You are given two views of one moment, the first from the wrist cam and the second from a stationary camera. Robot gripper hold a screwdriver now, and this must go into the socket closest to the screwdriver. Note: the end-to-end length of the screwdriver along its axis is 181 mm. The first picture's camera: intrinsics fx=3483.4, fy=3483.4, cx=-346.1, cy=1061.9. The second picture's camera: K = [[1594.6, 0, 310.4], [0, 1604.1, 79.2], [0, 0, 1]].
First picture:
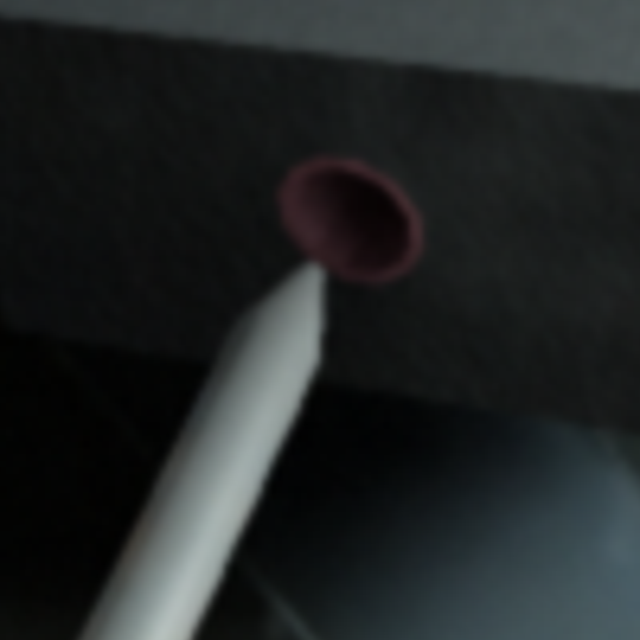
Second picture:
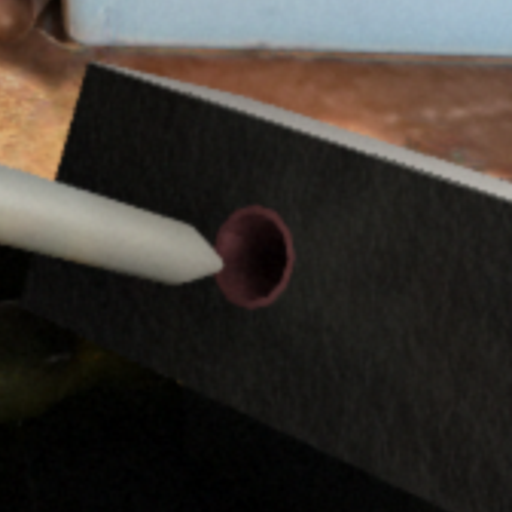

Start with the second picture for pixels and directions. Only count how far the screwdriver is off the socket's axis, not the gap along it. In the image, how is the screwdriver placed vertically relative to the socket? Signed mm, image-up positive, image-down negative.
-1.0 mm
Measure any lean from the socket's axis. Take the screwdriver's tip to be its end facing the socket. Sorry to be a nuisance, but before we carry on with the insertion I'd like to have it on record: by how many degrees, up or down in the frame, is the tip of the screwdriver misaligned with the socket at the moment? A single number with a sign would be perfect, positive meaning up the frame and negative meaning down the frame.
-5°
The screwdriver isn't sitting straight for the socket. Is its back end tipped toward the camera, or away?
Toward
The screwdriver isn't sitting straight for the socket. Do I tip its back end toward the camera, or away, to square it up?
Away
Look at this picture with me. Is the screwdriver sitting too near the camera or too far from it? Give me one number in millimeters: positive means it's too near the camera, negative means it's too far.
-1.5 mm
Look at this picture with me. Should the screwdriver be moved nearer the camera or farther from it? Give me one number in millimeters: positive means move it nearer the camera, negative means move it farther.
+1.5 mm
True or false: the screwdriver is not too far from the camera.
False
